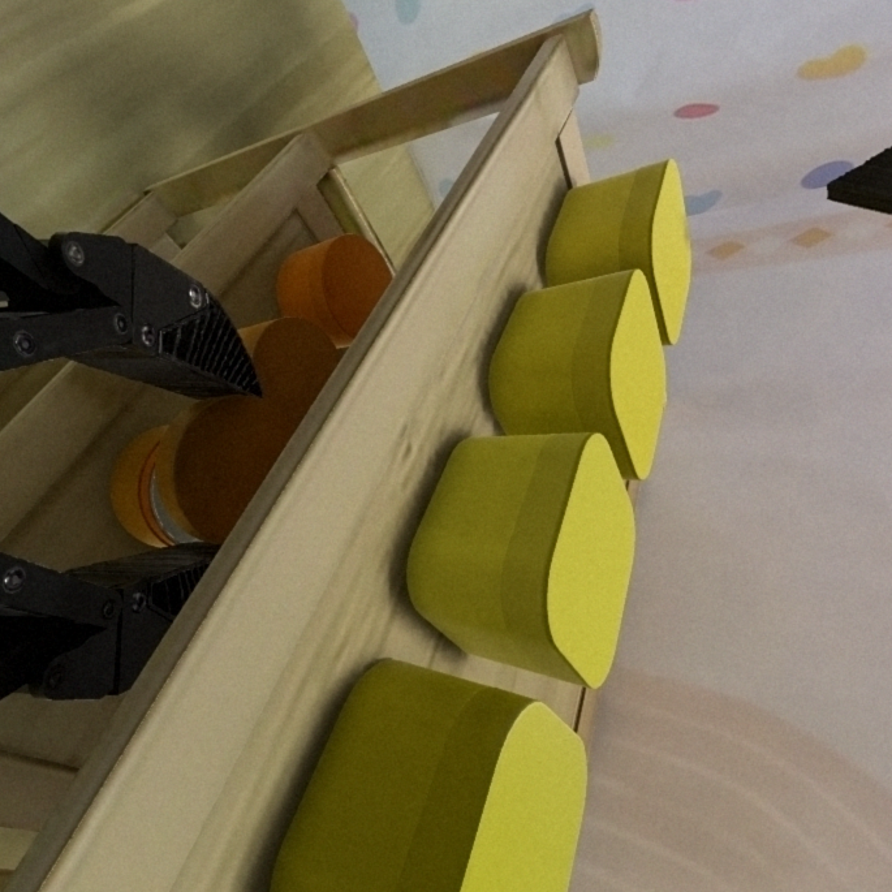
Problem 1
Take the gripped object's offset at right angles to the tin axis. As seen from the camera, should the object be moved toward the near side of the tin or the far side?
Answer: far
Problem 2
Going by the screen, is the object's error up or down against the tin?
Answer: The error is up on the screen.
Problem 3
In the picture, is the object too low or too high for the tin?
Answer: It's too high in the picture.
